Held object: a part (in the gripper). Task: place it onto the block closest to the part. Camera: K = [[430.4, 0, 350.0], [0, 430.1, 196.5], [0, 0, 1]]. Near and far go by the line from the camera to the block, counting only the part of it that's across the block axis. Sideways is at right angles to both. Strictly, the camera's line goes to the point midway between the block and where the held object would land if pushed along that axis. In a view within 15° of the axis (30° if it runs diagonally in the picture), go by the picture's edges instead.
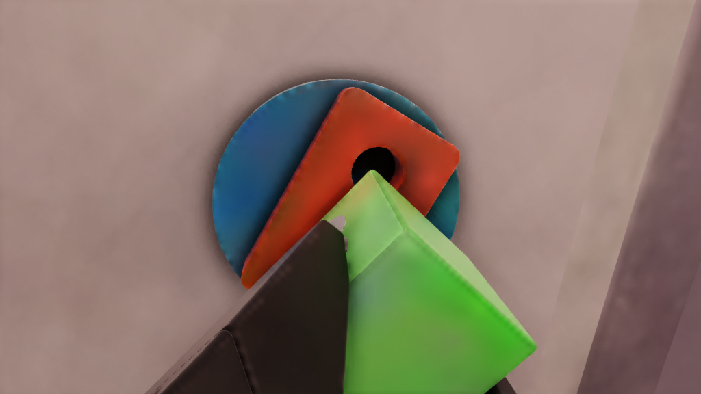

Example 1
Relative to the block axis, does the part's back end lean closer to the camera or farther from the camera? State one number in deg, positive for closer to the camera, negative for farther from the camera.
-2
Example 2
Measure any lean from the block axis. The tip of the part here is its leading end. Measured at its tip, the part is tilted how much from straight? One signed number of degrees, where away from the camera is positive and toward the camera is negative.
-2°
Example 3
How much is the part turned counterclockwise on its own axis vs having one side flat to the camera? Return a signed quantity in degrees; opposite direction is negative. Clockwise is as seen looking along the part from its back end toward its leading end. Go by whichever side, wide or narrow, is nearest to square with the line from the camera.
29
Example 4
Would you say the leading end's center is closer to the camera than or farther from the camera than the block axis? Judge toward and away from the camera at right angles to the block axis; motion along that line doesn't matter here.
Farther
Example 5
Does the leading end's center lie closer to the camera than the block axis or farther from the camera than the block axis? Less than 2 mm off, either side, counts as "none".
Farther
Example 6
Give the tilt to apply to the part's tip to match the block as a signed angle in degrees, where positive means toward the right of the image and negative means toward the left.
-4°
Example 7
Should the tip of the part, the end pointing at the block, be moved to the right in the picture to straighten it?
No
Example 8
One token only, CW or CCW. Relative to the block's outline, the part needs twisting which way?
CCW
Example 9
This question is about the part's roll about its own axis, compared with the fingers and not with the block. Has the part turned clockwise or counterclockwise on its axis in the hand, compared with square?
Clockwise
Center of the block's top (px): (350, 219)
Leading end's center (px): (371, 263)
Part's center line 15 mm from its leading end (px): (385, 308)
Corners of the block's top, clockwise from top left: (350, 80), (467, 152), (351, 337), (234, 286)
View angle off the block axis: 20 degrees
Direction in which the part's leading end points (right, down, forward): [-0.10, -0.32, 0.94]
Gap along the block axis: 3 mm
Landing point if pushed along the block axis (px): (368, 258)
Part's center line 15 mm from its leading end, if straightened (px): (390, 302)
